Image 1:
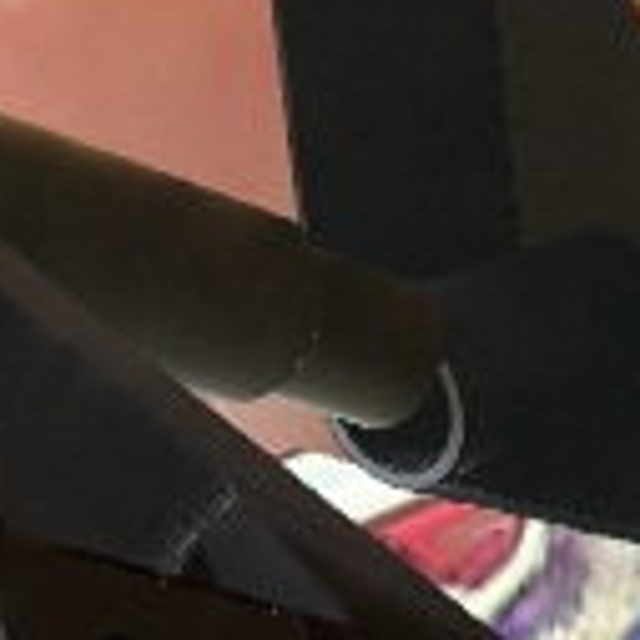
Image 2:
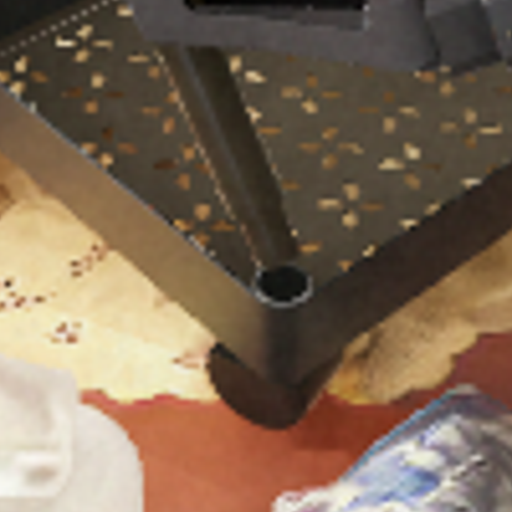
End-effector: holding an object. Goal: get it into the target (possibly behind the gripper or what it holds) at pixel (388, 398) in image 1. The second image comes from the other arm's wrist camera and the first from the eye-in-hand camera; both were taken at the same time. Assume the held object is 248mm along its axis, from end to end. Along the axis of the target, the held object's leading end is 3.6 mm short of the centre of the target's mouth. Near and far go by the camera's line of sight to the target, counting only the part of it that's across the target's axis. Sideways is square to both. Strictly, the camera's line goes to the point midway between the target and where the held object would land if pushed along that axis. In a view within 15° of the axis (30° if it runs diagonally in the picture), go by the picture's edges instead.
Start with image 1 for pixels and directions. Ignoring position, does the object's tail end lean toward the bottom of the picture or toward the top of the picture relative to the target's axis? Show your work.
Leading end at (390, 354)
30 mm back along its center line: (144, 270)
If it were straight, that would be at (150, 452)
The difference has a component of 169.7 px toward the top of the picture
At about 12.28 px/mm, that's 169.7 / 12.28 = 13.8 mm
Its tail end leans asin(13.8 / 30) = 27° that way, so its leading end points toward the bottom of the picture
Answer: up
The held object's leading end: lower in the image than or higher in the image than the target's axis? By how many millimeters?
3.5 mm higher
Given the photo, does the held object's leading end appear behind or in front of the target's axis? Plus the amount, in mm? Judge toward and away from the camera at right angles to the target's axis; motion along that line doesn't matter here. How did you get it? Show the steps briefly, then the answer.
Image 1: leading end at (390, 354), target at (388, 398)
Image 2: leading end at (280, 257), target at (282, 283)
Let g be the gap along the axis, d the offset away from image 1's camera, and s the offset downward in image 1
s ≈ -3.5 mm
In image 1 it looks -1.8 mm out along the axis: 0.71 g + 0.7 d + 0.01 s = -1.8
In image 2 it looks 7.6 mm out along the axis: 0.68 g - 0.68 d - 0.28 s = 7.6
Solving: g = 3.6 mm, d = -6.2 mm
Answer: 6.2 mm in front
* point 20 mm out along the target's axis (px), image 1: (238, 462)
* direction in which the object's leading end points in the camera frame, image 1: [0.80, 0.32, 0.51]
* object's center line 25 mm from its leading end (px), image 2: (247, 182)
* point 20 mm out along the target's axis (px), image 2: (283, 234)
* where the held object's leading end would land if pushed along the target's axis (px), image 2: (279, 265)
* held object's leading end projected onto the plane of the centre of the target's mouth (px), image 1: (415, 343)
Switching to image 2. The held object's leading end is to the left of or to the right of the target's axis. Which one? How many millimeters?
0.9 mm left
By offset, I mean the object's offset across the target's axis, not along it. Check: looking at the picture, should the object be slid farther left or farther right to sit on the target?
Farther right
